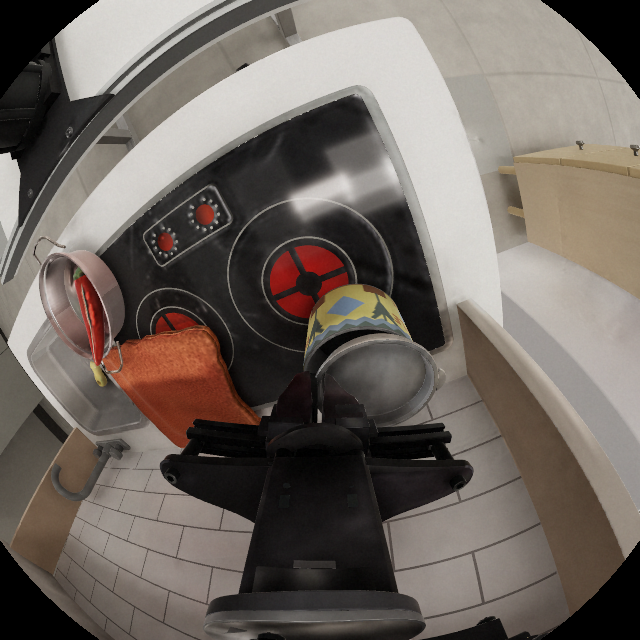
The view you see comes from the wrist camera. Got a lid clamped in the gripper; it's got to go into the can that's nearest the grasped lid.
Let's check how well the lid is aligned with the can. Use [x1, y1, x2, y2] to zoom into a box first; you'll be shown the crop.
[260, 230, 510, 480]
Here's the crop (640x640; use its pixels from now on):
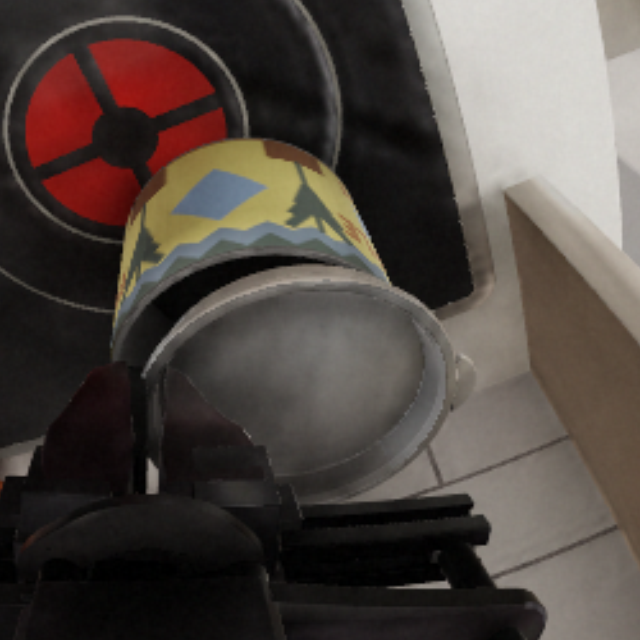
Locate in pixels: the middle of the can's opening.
(262, 377)
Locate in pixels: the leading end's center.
(293, 381)
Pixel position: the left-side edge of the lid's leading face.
(156, 406)
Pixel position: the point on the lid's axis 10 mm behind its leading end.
(300, 416)
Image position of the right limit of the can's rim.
(402, 350)
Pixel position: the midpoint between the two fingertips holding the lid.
(149, 416)
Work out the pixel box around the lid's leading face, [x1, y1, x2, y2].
[152, 263, 427, 471]
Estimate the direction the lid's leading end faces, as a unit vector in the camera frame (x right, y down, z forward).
[0.01, -0.50, 0.87]
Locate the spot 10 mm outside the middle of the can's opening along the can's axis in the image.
(267, 411)
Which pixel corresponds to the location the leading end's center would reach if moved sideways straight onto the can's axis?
(262, 379)
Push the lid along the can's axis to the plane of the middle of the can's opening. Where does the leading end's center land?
(293, 380)
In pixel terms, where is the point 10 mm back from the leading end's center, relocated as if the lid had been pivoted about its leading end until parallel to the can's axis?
(299, 416)
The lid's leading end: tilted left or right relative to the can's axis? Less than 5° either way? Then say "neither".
neither
